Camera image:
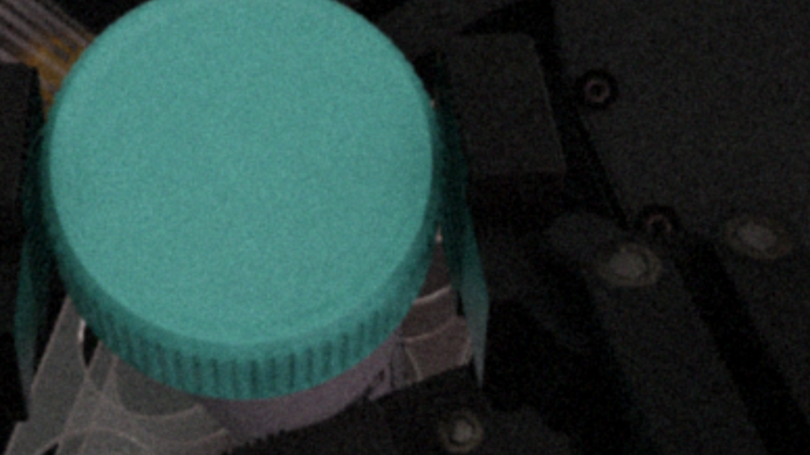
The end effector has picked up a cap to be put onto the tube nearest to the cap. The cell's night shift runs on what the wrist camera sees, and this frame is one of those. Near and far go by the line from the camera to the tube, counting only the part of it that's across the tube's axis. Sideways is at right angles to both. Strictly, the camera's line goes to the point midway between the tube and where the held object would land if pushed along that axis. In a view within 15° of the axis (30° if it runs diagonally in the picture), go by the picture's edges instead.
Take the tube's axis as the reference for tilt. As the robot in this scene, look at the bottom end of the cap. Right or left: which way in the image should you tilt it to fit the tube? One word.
right

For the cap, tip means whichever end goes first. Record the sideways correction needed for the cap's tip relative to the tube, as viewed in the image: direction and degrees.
Right, 5°
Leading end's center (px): (243, 208)
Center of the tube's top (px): (260, 261)
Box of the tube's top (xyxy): [121, 129, 399, 400]
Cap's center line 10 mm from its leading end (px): (241, 172)
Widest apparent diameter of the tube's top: 281 px
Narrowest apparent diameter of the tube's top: 270 px
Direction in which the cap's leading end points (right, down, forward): [0.00, 0.32, 0.95]
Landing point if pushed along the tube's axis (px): (262, 260)
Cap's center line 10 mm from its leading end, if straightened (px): (230, 175)
